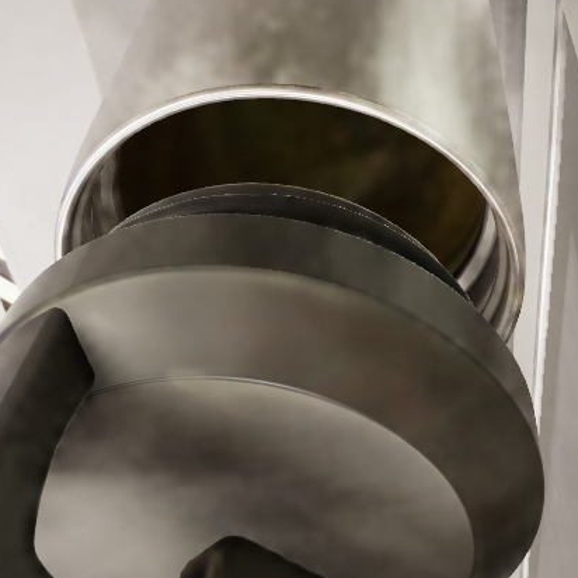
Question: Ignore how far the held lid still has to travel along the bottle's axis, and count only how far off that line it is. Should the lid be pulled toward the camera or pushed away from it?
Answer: pulled
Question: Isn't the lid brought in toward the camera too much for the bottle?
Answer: No
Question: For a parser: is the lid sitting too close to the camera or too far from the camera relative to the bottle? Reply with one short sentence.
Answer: It is too far from the camera.
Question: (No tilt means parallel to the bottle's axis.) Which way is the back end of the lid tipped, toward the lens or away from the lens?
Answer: Toward the lens
